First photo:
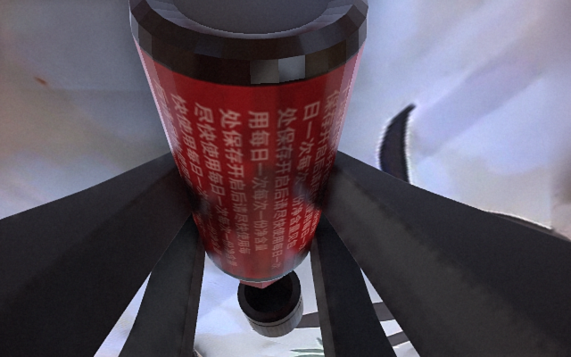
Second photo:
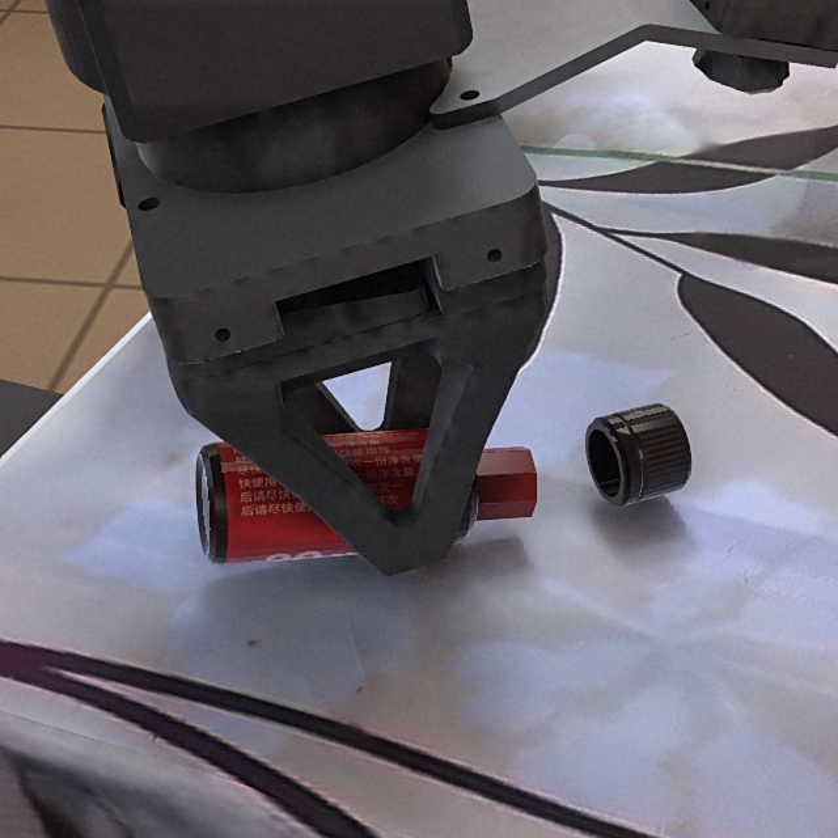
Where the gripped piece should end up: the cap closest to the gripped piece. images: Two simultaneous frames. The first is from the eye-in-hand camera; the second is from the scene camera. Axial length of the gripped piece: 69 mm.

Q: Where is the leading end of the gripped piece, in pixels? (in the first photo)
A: (259, 260)

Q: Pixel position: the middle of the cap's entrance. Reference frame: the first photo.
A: (268, 288)

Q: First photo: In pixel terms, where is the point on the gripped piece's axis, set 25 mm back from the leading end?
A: (258, 210)

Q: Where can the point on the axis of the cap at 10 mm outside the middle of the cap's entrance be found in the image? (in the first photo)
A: (263, 273)

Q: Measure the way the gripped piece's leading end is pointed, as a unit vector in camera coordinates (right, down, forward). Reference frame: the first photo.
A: [-0.05, 0.60, 0.80]

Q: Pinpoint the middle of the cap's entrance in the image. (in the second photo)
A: (604, 463)

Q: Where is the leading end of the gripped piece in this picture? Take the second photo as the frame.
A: (527, 481)

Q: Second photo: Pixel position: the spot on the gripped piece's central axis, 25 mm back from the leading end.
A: (412, 489)

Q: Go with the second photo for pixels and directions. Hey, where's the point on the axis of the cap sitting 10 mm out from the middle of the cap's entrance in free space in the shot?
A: (562, 474)

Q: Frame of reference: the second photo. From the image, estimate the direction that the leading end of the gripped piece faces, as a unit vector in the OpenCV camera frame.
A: [0.97, -0.06, 0.24]

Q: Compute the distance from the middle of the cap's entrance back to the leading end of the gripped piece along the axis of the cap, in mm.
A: 18.2 mm

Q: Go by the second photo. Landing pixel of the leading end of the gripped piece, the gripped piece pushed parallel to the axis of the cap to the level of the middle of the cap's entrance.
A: (604, 461)

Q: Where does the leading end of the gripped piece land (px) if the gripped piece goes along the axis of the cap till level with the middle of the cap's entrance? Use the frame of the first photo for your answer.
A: (268, 289)

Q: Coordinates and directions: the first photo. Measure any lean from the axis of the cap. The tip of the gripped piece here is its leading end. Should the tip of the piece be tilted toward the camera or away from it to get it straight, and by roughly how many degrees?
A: Toward the camera, 8°

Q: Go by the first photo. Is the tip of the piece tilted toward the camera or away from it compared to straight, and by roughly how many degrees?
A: Away from the camera, 8°

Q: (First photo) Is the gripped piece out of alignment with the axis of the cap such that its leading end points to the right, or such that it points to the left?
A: Left

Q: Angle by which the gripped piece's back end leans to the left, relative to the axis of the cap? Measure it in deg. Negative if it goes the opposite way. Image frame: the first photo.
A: -7
